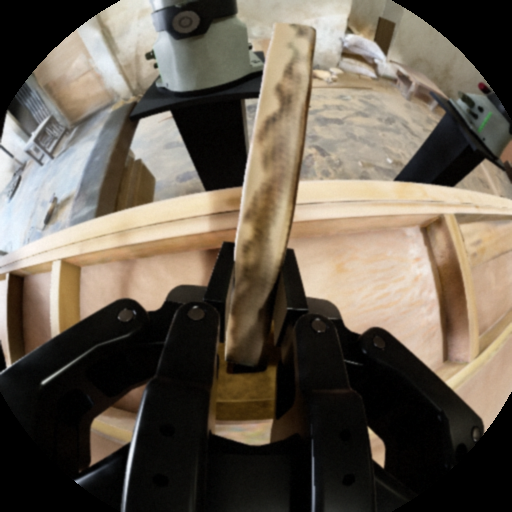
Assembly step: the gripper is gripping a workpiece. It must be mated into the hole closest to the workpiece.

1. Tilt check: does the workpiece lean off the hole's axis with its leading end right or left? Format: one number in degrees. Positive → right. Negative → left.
-15
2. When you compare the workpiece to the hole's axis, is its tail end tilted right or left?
Right
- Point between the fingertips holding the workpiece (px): (255, 265)
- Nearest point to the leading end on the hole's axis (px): (247, 344)
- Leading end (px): (247, 342)
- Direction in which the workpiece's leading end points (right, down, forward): [-0.14, 0.94, 0.30]
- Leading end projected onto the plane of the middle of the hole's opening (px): (248, 346)
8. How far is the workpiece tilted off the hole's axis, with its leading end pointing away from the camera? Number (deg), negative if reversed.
4
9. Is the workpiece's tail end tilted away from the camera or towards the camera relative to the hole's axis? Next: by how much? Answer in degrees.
4° towards
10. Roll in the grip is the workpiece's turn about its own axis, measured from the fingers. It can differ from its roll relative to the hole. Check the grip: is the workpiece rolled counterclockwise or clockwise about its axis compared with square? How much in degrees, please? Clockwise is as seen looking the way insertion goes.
7° clockwise
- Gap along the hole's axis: 0.0032 m
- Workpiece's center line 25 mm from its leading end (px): (253, 306)
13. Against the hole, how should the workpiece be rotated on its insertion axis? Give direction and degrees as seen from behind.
Anticlockwise 6°
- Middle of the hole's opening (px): (247, 348)
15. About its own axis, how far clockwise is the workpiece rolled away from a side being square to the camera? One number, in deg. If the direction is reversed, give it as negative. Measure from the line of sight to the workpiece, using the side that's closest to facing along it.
2
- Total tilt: 15°
